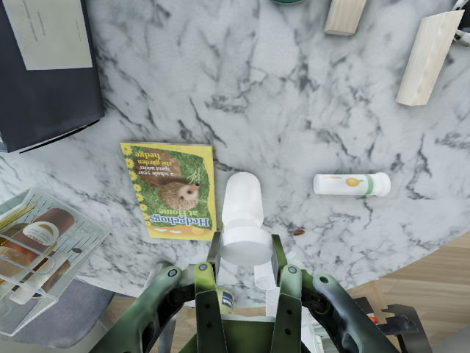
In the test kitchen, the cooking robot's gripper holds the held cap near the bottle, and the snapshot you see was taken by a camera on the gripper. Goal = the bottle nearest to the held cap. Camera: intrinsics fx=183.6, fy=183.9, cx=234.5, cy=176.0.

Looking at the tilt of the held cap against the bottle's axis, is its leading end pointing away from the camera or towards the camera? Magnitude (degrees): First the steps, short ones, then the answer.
If it were straight, the held cap would be seen about 51° from end-on
It's seen about 61° from end-on
Its back end leans 61 - 51 = 10° away from the camera, so its leading end points towards the camera
=> Towards, 10°

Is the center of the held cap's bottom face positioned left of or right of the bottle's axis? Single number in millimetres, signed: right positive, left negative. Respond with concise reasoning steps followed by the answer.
Leading end at (246, 241), bottle at (242, 231)
Gap along the axis ≈ 33.7 mm
Pushed straight on, it lands at (246, 215)
Its miss has a component of 4.1 px right
Scale that way ≈ 0.91 px/mm
Offset = 4.1 / 0.91 = 4.5 mm
=> 4.5

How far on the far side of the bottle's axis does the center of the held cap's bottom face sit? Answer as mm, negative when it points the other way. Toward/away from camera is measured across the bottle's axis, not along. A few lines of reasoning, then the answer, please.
Leading end at (246, 241), bottle at (242, 231)
Gap along the axis ≈ 33.7 mm
Pushed straight on, it lands at (246, 215)
Its miss has a component of 16.5 px towards the camera
Scale that way ≈ 0.66 px/mm
Offset = 16.5 / 0.66 = 25.0 mm
=> -25.0

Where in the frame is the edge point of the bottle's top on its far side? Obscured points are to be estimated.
(242, 243)

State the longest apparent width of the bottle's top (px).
36 px

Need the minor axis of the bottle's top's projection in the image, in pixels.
25 px

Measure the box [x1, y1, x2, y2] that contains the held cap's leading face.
[220, 226, 272, 253]

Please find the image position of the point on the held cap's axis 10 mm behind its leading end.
(246, 251)

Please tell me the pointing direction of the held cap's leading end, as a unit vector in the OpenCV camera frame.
[0.05, -0.66, 0.75]
